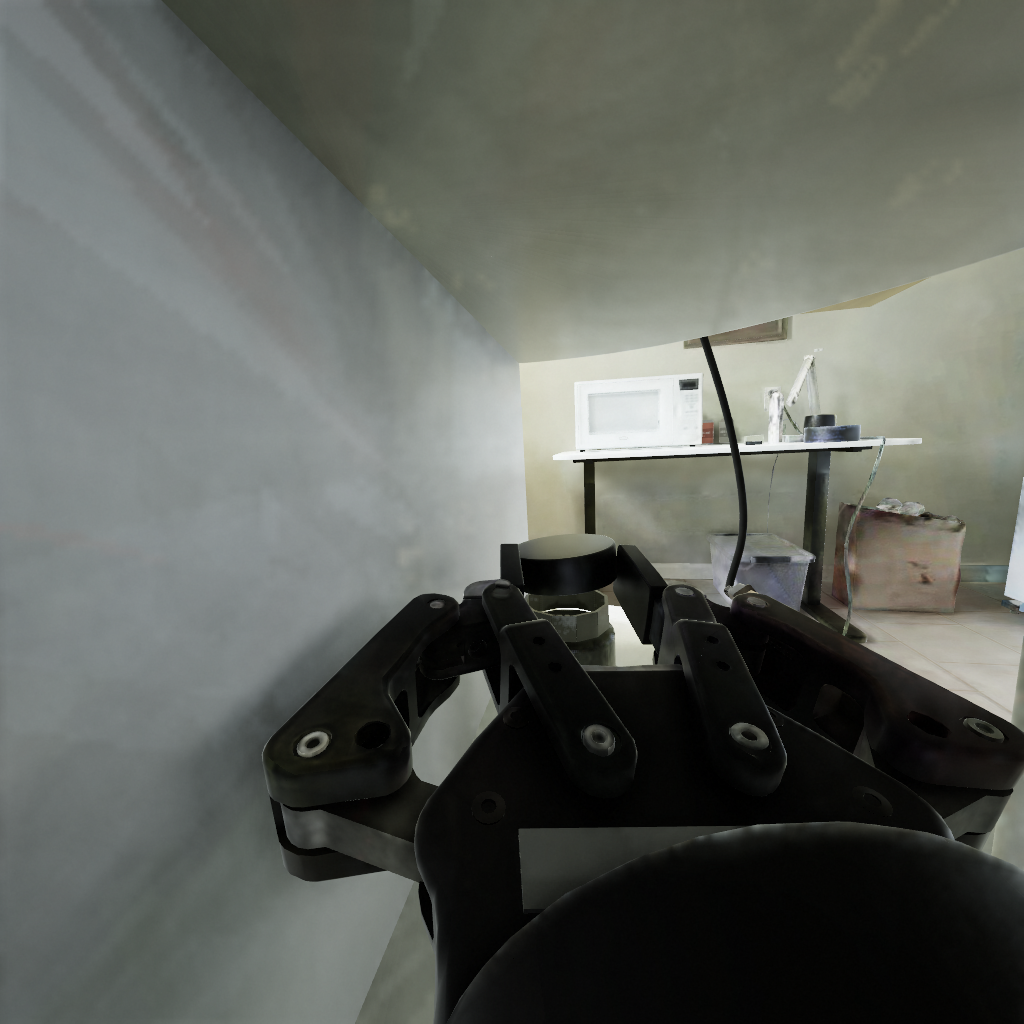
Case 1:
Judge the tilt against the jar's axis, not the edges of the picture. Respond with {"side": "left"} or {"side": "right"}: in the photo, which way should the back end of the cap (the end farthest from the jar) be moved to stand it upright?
{"side": "right"}

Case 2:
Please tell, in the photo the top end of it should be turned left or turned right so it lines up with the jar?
right

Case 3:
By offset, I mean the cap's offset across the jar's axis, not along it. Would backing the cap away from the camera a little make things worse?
No

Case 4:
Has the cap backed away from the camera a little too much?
No

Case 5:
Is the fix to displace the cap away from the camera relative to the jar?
Yes
